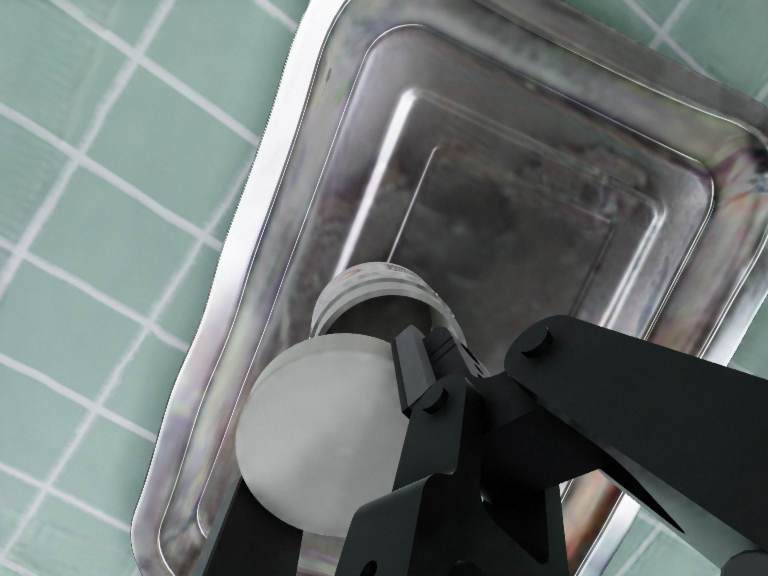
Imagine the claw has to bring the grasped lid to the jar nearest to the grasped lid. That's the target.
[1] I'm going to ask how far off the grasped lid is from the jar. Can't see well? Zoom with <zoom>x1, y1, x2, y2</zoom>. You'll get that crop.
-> <zoom>130, 186, 520, 576</zoom>
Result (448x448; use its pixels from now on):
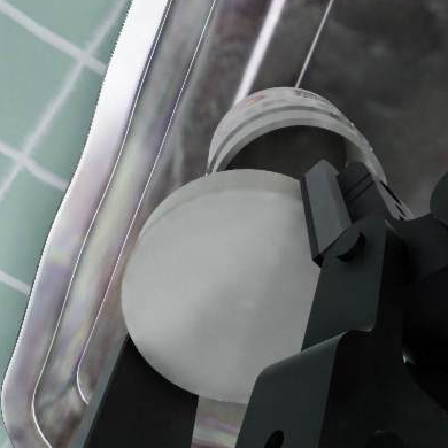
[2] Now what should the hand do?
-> Swing the grasped lid's tail end 5 degrees right and 3 degrees to the near side, pivoting on its leading end. Move the grasped lid 15.4 mm right and 10.3 mm to the near side. Then guide it straight on.
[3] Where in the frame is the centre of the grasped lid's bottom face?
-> (247, 274)
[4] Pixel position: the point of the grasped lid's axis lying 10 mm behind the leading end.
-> (245, 299)
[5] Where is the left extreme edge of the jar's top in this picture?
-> (207, 225)
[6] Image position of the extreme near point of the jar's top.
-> (284, 118)
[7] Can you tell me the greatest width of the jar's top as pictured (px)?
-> 184 px
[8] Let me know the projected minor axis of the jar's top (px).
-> 170 px
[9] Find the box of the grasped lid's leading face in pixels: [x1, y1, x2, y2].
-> [133, 168, 359, 368]
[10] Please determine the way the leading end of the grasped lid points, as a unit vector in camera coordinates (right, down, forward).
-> [-0.04, -0.27, 0.96]
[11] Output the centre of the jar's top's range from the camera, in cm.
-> 13.6 cm
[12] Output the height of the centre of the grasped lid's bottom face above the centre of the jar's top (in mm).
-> 8.9 mm
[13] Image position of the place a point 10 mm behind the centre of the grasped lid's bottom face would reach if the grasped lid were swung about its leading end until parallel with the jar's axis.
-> (248, 296)
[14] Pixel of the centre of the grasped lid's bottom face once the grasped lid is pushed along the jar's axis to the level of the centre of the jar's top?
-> (246, 256)
